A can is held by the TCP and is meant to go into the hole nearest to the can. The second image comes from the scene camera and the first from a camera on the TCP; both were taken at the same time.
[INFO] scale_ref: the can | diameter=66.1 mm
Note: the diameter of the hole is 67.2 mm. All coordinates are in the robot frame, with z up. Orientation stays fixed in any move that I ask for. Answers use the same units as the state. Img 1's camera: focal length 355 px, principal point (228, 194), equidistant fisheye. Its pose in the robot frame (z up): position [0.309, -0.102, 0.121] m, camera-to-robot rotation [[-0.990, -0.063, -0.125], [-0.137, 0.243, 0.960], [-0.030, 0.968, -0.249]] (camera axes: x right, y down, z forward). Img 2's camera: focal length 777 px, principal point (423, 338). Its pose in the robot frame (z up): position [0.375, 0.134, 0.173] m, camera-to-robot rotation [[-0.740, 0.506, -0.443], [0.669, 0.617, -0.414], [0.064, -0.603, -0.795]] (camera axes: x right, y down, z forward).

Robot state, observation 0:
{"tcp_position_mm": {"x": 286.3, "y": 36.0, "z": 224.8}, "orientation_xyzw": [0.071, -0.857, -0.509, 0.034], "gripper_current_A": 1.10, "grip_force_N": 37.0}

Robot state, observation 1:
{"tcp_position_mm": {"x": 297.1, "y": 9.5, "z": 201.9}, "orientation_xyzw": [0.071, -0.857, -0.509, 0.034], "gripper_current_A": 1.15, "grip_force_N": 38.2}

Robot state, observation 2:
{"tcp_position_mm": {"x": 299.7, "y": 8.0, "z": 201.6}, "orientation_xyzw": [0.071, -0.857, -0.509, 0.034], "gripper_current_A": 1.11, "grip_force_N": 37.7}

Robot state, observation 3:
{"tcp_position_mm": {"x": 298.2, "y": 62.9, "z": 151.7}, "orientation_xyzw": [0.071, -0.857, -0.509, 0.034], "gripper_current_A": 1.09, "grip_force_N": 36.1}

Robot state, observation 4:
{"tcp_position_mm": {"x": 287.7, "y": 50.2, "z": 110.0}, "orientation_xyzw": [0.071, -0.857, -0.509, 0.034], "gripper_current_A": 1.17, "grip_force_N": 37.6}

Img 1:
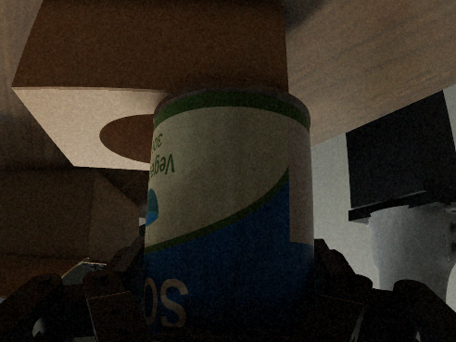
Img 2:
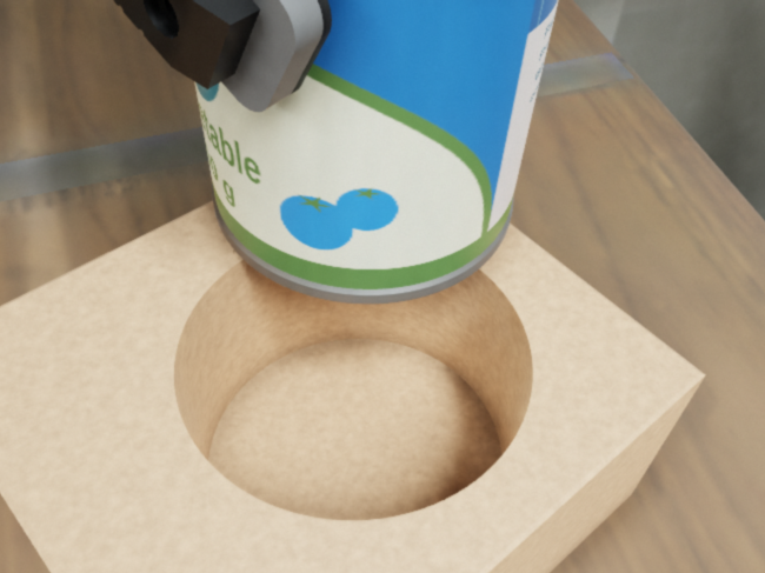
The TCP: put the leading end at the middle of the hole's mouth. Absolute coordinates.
{"x": 317.3, "y": 83.6, "z": 109.3}
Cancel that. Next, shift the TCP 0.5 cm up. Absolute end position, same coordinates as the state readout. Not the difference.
{"x": 287.7, "y": 50.2, "z": 115.0}
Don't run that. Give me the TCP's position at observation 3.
{"x": 298.2, "y": 62.9, "z": 151.7}
